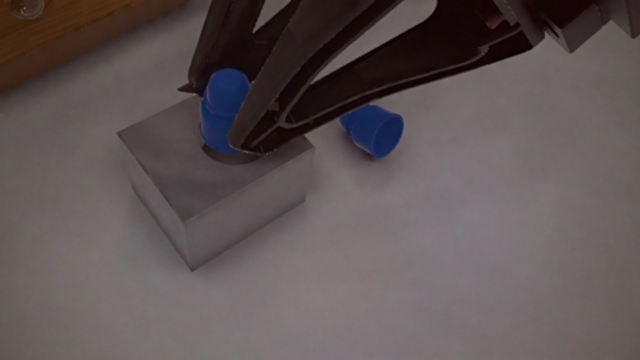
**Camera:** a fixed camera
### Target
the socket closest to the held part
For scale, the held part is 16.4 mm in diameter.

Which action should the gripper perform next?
It's lined up and straight, so slide it straight in.
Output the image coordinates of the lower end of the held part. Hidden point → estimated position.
(230, 128)
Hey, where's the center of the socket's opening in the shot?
(235, 133)
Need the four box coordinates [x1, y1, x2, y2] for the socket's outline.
[196, 104, 273, 164]
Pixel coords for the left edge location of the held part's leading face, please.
(199, 128)
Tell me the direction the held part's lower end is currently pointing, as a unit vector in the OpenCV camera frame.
[-0.10, 0.53, 0.84]
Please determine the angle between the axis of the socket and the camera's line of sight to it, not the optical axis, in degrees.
37°
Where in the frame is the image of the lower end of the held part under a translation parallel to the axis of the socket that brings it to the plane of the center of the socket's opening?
(230, 137)
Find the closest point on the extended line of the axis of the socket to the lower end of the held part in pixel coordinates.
(235, 124)
